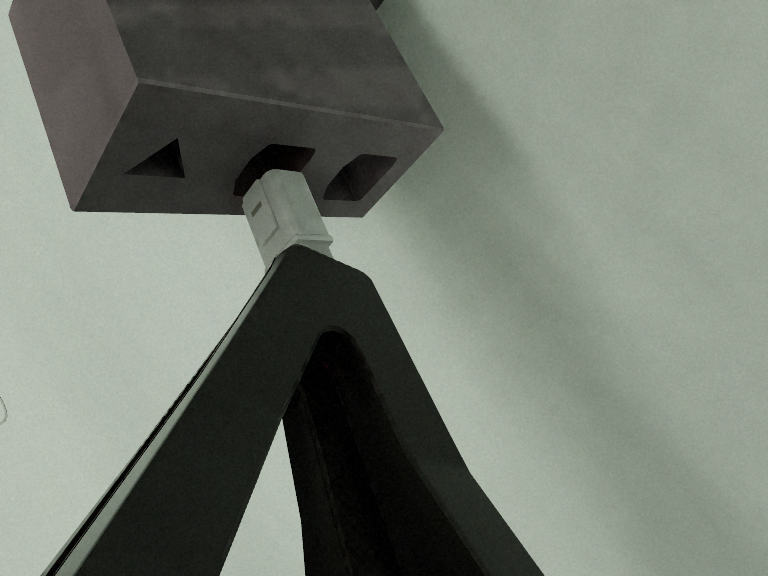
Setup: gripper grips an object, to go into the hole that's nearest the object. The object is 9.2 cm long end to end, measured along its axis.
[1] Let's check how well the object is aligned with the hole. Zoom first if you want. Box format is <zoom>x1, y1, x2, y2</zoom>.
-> <zoom>190, 90, 360, 260</zoom>
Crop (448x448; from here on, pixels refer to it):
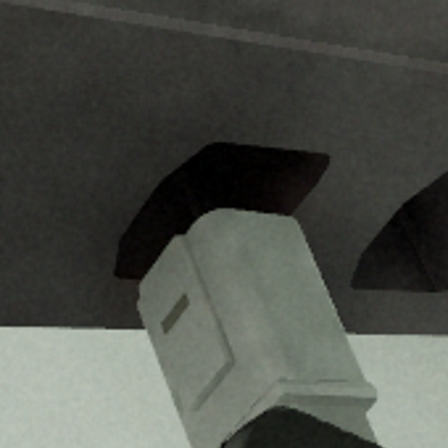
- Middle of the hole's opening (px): [215, 216]
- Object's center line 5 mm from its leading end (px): [236, 326]
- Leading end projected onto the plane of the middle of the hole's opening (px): [199, 237]
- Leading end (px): [211, 265]
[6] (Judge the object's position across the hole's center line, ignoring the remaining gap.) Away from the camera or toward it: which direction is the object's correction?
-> Toward the camera.
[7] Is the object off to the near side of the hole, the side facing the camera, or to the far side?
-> far
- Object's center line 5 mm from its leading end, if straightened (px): [239, 327]
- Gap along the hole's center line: 2.2 mm
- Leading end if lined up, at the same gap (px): [228, 243]
